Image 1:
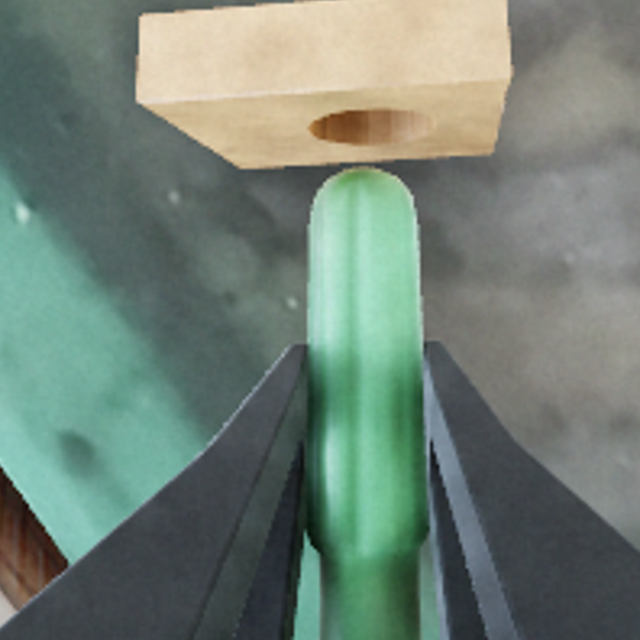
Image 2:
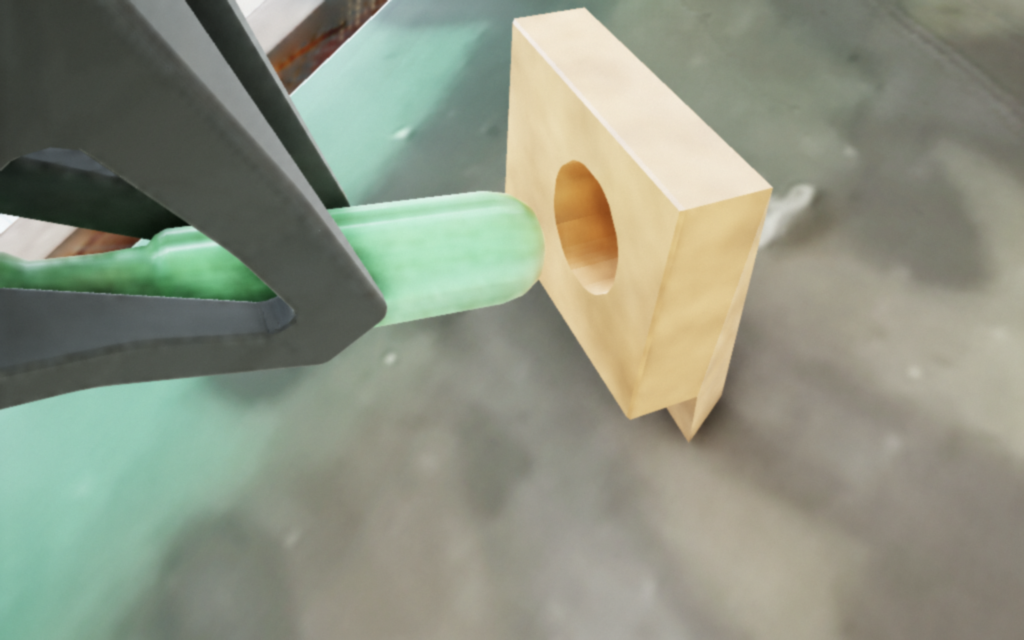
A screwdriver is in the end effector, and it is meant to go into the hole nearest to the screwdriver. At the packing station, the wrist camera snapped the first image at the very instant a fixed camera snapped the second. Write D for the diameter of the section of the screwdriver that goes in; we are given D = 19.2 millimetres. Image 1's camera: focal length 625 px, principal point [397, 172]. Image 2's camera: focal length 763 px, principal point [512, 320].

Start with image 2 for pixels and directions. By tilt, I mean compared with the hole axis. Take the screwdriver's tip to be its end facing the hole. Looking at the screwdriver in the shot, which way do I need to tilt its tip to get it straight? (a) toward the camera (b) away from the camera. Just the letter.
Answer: a
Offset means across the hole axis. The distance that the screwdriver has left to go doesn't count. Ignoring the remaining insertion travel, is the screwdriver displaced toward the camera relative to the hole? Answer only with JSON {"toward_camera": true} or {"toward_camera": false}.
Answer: {"toward_camera": false}
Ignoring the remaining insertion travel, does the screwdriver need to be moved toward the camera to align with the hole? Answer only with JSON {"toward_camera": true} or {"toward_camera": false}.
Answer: {"toward_camera": true}
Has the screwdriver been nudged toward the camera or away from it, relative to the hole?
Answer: Away from it
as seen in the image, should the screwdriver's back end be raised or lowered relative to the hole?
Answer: it should be lowered.
